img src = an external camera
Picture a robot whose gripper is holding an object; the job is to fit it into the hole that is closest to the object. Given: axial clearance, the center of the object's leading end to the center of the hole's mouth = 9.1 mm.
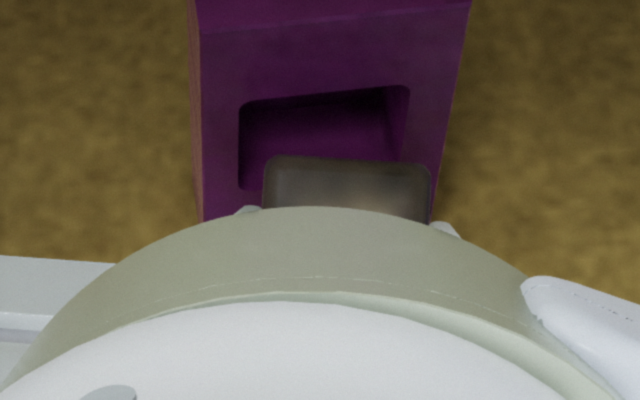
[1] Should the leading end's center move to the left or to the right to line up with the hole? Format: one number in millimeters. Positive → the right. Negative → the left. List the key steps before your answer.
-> Leading end at (346, 169), hole at (321, 139)
Gap along the axis ≈ 9.1 mm
Pushed straight in, it lands at (339, 134)
Its miss has a component of 18.7 px to the right
Scale that way ≈ 4.58 px/mm
Offset = 18.7 / 4.58 = 4.1 mm
Final answer: -4.1
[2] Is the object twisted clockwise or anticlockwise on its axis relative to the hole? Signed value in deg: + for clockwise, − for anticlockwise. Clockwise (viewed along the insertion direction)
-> -3
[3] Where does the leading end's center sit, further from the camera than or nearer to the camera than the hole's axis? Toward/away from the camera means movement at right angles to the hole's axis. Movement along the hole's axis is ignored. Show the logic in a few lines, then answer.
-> Leading end at (346, 169), hole at (321, 139)
Gap along the axis ≈ 9.1 mm
Pushed straight in, it lands at (339, 134)
Its miss has a component of 1.9 px nearer to the camera
Scale that way ≈ 2.41 px/mm
Offset = 1.9 / 2.41 = 0.8 mm
Final answer: nearer
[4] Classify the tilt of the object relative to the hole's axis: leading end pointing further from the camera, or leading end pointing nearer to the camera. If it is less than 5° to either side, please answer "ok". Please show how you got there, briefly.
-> If it were straight, the object would be seen about 59° from end-on
It's seen about 80° from end-on
Its back end leans 80 - 59 = 21° further from the camera, so its leading end points nearer to the camera
Final answer: nearer
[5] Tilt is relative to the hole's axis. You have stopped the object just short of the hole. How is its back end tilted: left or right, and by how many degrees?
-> Left, 14°
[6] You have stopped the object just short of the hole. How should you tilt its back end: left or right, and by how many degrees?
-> Right, 14°
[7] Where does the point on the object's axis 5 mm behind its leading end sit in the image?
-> (345, 192)
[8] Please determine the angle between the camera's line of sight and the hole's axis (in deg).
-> 58°
